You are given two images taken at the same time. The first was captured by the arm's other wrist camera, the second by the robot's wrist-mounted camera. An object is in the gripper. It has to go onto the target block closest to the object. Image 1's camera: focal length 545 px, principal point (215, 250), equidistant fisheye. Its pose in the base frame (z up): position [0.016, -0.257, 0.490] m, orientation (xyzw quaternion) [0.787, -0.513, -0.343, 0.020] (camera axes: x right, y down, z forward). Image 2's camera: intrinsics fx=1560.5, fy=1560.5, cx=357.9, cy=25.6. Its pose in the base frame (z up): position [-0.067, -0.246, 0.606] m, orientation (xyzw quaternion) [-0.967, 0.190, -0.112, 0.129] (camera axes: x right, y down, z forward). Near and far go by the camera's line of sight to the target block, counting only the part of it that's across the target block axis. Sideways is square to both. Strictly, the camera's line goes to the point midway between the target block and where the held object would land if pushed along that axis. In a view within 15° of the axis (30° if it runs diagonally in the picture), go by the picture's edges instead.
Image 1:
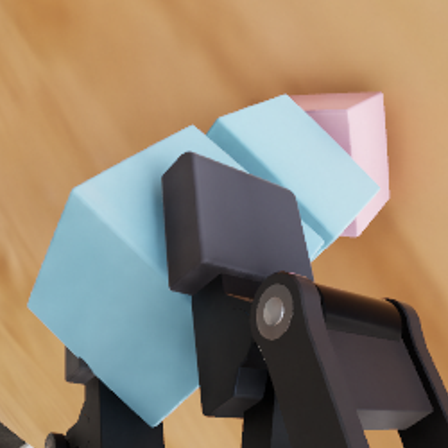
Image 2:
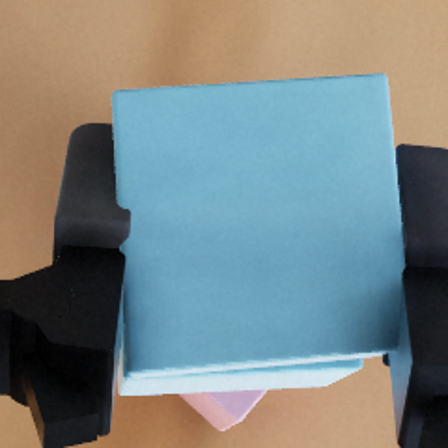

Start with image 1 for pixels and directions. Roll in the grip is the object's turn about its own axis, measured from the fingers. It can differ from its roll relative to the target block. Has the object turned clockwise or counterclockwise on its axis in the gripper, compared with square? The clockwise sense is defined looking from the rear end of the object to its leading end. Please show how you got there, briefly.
Across its leading end, its midline runs from (158, 181) to (278, 289)
Square in the fingers, that would run from (163, 174) to (271, 295)
So it's rolled about 8° counterclockwise
Answer: Counterclockwise

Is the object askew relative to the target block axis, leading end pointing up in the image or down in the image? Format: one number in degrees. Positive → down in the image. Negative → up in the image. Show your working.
Leading end at (217, 234)
30 mm back along its center line: (114, 324)
If it were straight, that would be at (109, 310)
The difference has a component of 14.6 px down in the image
At about 6.95 px/mm, that's 14.6 / 6.95 = 2.1 mm
Its rear end leans asin(2.1 / 30) = 4° that way, so its leading end points up in the image
Answer: -4

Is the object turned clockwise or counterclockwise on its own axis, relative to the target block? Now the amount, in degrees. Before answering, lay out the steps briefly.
Across its leading end, its midline runs from (158, 181) to (278, 289)
Matched to the target block, that would run from (159, 179) to (276, 291)
So it's rolled about 2° counterclockwise
Answer: Counterclockwise, 2°
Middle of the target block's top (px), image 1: (230, 227)
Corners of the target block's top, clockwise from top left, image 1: (216, 115), (337, 237), (242, 325), (143, 220)
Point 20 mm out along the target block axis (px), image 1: (169, 271)
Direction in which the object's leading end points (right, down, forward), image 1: [0.50, -0.45, 0.74]
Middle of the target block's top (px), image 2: (241, 253)
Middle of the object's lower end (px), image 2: (245, 245)
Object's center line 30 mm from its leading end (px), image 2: (261, 218)
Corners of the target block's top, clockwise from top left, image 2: (118, 139), (351, 135), (365, 369), (122, 381)
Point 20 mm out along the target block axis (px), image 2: (258, 226)
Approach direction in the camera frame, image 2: [-0.17, 0.29, 0.94]
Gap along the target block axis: 4.6 mm
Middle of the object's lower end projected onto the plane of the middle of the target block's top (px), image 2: (242, 251)
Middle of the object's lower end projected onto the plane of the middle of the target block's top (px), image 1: (229, 226)
